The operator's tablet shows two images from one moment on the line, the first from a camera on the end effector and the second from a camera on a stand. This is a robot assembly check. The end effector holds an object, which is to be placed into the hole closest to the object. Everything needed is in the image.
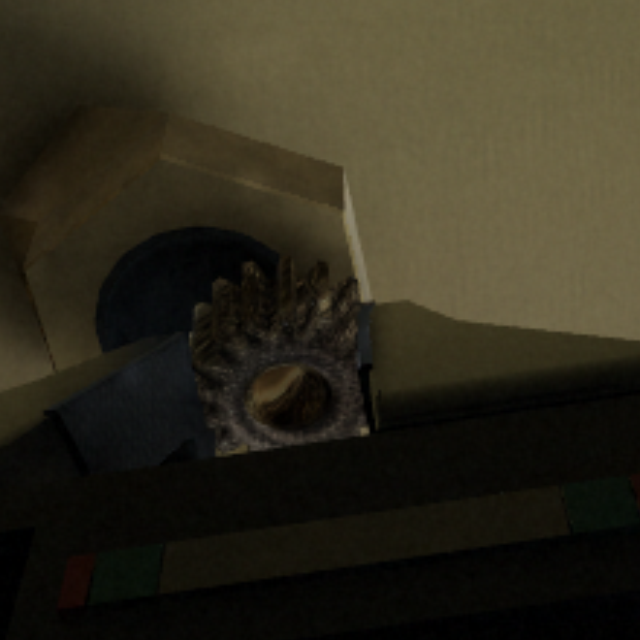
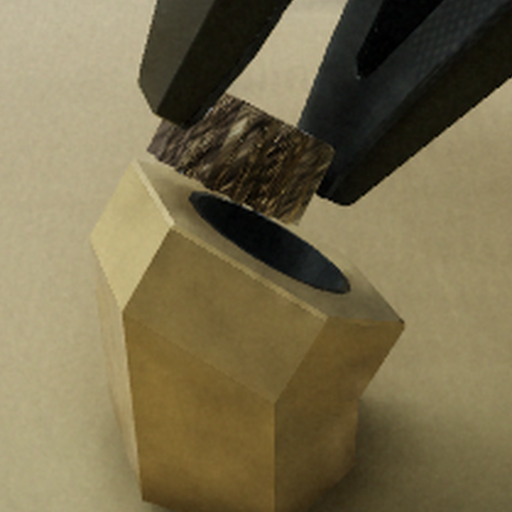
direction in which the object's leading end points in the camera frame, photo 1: [-0.07, -0.56, 0.83]
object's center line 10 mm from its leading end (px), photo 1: (287, 392)
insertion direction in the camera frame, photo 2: [-0.51, 0.83, 0.24]
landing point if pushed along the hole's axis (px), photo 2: (209, 210)
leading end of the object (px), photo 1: (286, 335)
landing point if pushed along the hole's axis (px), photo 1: (287, 320)
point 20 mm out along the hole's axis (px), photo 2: (351, 106)
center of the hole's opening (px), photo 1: (204, 323)
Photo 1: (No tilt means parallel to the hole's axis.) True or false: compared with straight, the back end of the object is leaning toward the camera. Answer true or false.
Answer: false
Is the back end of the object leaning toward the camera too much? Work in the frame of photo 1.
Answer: No
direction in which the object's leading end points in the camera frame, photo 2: [-0.45, 0.88, 0.13]
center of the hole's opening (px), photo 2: (270, 241)
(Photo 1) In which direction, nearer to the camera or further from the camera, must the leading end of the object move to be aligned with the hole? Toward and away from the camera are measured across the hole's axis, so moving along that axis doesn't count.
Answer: further
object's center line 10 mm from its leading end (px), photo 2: (258, 115)
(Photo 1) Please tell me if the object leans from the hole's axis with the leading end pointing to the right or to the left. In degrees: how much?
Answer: left, 2°
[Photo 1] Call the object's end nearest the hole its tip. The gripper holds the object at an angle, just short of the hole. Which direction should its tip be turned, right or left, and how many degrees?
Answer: Right, 2 degrees
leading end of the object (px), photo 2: (222, 187)
